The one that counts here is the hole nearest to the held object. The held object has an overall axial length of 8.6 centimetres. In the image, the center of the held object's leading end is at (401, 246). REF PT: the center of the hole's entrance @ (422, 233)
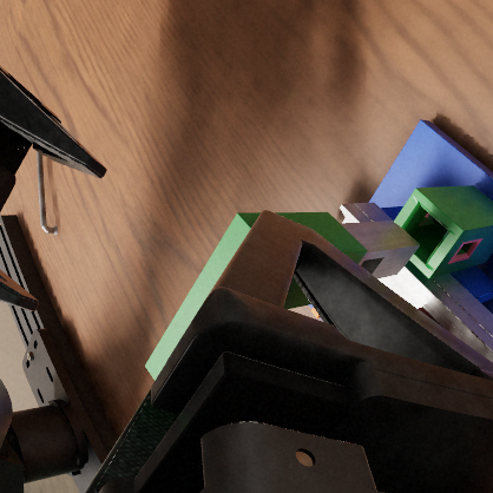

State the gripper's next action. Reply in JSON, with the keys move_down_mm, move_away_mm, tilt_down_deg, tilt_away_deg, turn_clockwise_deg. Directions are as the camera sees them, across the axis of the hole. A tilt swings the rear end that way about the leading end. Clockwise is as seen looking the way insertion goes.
{"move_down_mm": -3.6, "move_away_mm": -1.7, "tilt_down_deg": 1, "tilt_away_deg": 5, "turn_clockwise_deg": 0}
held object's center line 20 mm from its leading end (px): (373, 250)
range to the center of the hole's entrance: 23.7 cm
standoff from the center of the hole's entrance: 0.0129 m
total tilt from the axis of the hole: 6°
